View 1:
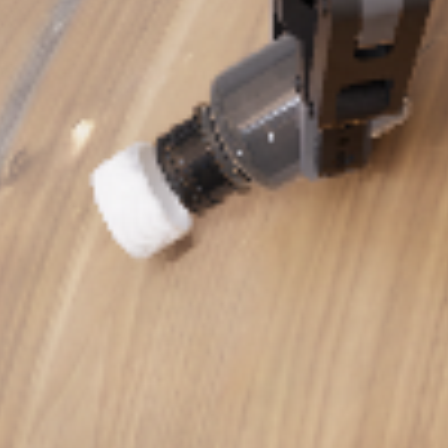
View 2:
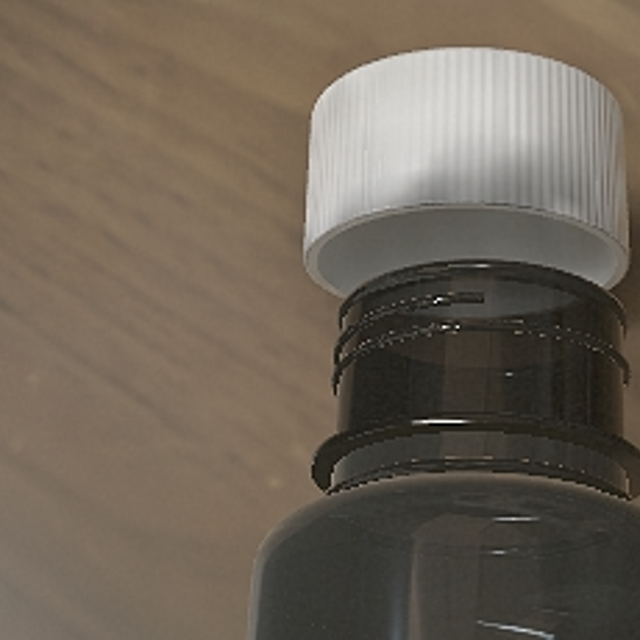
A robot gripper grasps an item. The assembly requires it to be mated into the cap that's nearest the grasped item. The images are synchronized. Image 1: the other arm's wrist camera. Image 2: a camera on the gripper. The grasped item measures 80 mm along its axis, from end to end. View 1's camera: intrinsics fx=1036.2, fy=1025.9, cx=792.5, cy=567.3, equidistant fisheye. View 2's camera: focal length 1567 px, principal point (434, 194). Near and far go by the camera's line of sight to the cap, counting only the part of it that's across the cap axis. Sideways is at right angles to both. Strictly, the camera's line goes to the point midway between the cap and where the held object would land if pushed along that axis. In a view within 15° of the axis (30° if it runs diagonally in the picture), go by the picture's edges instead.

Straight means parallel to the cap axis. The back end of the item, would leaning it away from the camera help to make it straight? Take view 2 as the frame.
Yes

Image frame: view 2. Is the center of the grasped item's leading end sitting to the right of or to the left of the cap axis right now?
Right

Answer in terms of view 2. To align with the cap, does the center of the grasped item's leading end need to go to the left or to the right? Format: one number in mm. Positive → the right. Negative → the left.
-1.8

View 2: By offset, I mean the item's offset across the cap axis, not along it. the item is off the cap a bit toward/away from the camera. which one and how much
away, 1.6 mm

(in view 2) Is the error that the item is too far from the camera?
Yes
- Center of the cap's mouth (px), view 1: (164, 186)
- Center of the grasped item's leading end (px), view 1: (179, 176)
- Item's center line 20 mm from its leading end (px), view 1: (227, 145)
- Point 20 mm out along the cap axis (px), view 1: (214, 156)
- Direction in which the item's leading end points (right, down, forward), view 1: [-0.89, 0.45, -0.03]
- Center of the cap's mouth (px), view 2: (466, 266)
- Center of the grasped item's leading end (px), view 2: (482, 317)
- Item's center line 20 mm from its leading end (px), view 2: (479, 490)
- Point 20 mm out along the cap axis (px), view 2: (465, 439)
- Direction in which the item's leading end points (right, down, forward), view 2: [0.03, -0.88, 0.47]
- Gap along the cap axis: 5.5 mm
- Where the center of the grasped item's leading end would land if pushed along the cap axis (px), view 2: (482, 271)
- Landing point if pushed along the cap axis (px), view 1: (165, 185)

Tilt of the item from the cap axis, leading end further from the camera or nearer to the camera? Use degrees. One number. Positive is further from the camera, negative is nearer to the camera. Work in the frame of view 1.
3.4

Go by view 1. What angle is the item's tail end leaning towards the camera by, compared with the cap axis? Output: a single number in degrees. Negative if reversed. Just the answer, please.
3.4
